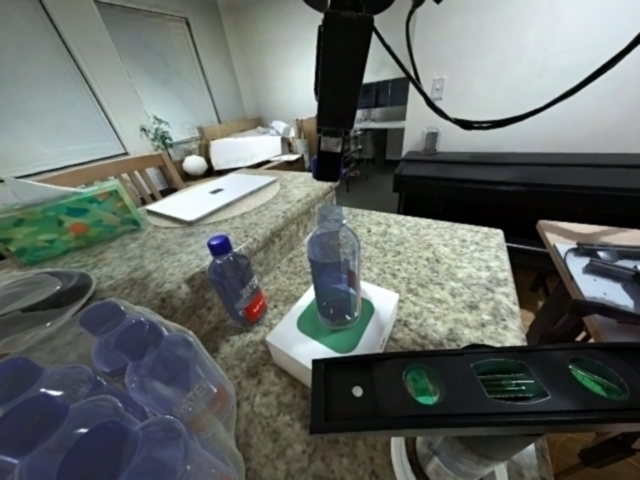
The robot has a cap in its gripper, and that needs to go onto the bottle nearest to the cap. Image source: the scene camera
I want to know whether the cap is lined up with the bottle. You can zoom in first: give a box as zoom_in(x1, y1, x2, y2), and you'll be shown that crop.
zoom_in(280, 130, 380, 230)
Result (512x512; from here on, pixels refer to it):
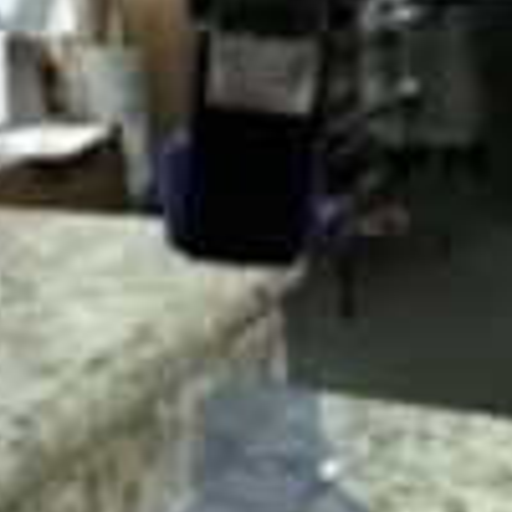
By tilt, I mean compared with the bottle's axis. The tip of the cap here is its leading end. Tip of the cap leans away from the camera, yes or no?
No
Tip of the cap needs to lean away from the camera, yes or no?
Yes
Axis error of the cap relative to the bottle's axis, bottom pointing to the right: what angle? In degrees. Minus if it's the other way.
-2
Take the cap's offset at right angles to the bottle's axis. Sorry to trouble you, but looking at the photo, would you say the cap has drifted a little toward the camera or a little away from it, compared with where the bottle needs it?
away
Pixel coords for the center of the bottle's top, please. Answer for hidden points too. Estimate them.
(257, 404)
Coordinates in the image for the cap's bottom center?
(244, 237)
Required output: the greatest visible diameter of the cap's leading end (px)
156
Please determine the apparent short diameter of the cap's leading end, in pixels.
36
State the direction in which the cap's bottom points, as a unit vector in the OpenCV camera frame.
[0.07, 0.87, 0.49]
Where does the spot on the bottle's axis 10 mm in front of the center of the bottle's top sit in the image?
(253, 358)
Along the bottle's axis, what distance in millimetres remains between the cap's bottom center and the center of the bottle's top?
30.5 mm
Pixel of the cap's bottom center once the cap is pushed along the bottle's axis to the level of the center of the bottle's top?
(255, 379)
